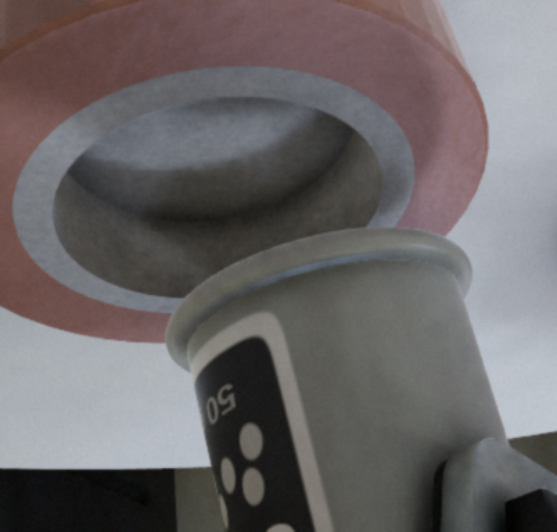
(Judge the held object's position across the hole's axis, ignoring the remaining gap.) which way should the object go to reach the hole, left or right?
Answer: left

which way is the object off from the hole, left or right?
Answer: right

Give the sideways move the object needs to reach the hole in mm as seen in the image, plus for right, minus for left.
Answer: -11.4 mm

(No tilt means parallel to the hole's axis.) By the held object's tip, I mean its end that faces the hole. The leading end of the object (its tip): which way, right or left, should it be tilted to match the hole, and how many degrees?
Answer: Right, 2°

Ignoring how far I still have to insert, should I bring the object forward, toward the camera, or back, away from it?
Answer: I should bring it forward.

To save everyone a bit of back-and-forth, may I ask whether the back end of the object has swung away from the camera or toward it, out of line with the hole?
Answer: Away

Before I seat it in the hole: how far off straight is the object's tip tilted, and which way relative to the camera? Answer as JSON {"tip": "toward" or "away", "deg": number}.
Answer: {"tip": "toward", "deg": 6}

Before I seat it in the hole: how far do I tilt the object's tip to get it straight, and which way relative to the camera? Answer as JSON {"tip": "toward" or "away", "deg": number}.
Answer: {"tip": "away", "deg": 6}
